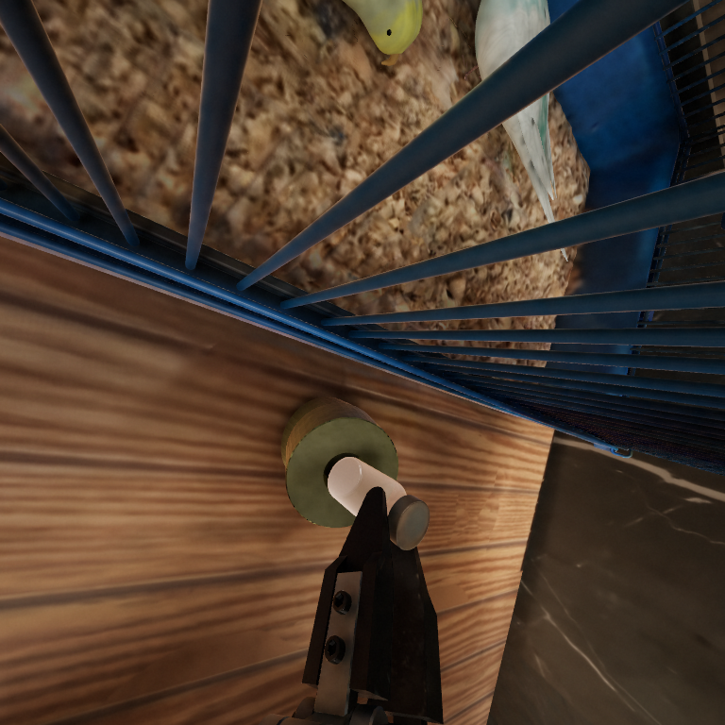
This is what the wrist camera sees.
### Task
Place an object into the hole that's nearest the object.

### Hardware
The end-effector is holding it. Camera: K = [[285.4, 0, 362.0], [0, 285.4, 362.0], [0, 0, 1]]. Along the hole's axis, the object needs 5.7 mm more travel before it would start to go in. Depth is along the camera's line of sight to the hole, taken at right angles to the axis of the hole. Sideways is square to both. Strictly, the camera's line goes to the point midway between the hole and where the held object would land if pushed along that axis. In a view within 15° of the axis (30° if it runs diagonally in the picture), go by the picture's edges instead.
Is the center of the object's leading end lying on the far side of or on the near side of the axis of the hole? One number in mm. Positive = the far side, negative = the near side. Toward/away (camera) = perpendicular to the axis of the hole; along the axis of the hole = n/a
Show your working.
Leading end at (344, 476), hole at (345, 473)
Gap along the axis ≈ 5.7 mm
Pushed straight in, it lands at (342, 471)
Its miss has a component of 2.7 px to the near side
Scale that way ≈ 1.62 px/mm
Offset = 2.7 / 1.62 = 1.7 mm
Answer: -1.7
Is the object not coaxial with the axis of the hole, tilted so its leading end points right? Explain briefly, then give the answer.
Leading end at (344, 476)
50 mm back along its center line: (411, 523)
If it were straight, that would be at (370, 540)
The difference has a component of 45.8 px right
At about 2.57 px/mm, that's 45.8 / 2.57 = 17.8 mm
Its tail end leans asin(17.8 / 50) = 21° that way, so its leading end points left
Answer: no
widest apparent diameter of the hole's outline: 45 px
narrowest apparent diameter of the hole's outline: 39 px
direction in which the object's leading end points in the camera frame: [-0.59, -0.06, 0.80]
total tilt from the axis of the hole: 22°
